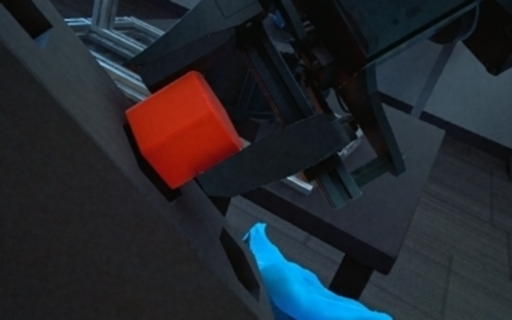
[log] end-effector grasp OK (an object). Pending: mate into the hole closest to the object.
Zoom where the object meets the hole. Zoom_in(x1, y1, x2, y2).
zoom_in(70, 80, 240, 250)
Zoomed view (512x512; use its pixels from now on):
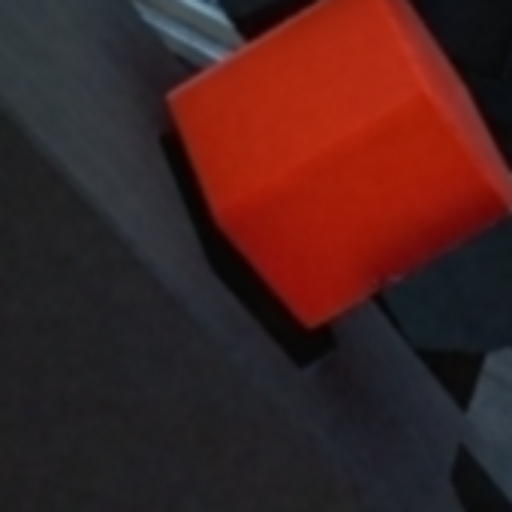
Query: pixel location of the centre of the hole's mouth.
(251, 245)
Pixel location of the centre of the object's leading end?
(255, 204)
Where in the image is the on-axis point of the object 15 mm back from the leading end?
(364, 139)
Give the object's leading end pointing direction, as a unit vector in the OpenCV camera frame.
[-0.86, 0.50, 0.10]
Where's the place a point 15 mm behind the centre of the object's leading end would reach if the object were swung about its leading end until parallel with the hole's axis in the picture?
(364, 138)
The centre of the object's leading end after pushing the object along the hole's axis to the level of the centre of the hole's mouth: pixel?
(238, 214)
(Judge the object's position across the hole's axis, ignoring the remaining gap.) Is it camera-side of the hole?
No.
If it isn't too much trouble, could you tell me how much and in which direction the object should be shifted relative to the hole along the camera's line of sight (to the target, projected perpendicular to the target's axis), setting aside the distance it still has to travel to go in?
2.2 mm toward the camera
